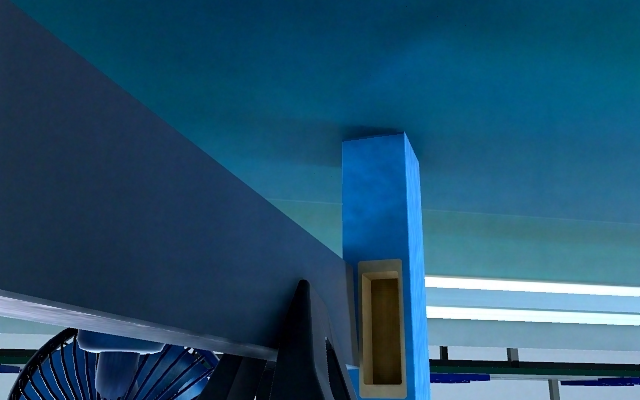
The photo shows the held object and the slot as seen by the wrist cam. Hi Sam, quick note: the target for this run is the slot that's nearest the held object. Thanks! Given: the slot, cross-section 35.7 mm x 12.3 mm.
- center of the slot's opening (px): [381, 326]
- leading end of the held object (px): [342, 317]
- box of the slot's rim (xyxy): [361, 270, 402, 384]
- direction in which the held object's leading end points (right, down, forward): [0.33, 0.32, 0.89]
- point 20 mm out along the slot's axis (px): [365, 319]
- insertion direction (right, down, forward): [0.32, 0.31, 0.90]
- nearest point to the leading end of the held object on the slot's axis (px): [380, 326]
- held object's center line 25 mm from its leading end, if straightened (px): [317, 306]
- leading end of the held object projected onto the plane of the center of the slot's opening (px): [343, 317]
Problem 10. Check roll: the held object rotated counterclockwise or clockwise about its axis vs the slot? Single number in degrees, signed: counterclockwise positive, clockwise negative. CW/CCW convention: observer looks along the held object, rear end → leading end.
4
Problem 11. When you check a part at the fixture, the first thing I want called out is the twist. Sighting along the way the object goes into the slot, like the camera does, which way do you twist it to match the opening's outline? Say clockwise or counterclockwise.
clockwise
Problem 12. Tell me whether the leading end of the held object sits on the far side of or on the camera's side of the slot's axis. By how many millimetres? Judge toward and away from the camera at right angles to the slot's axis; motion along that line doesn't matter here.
13.0 mm to the far side
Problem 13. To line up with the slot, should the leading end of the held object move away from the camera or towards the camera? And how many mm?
13.0 mm towards
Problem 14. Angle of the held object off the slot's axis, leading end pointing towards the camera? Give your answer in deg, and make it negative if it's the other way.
1
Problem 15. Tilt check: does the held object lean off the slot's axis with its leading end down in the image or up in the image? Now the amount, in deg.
1 degree down
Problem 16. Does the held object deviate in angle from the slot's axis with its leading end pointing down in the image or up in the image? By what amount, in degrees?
1 degree down
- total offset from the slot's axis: 13.2 mm
